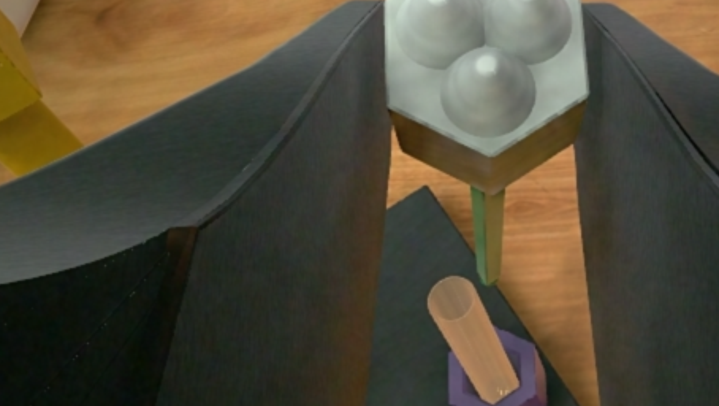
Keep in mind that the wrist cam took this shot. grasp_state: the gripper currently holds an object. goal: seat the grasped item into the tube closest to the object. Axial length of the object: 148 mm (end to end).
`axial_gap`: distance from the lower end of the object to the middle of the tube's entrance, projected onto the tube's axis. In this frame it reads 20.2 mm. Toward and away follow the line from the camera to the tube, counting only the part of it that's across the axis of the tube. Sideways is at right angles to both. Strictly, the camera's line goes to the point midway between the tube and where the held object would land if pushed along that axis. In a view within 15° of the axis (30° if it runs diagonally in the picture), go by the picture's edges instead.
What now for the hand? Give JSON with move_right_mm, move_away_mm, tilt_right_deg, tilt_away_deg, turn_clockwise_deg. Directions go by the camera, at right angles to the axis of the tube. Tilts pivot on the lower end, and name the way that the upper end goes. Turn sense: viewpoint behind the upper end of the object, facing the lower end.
{"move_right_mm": -10.2, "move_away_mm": 9.5, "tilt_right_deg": -3, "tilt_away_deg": 19, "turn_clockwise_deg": 0}
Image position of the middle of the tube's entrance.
(452, 299)
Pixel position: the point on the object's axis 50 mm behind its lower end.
(488, 234)
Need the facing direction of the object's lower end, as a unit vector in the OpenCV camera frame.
[-0.02, 0.35, 0.94]
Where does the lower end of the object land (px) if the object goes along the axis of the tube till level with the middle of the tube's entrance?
(504, 311)
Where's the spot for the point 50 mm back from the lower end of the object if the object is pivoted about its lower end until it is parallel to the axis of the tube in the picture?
(440, 165)
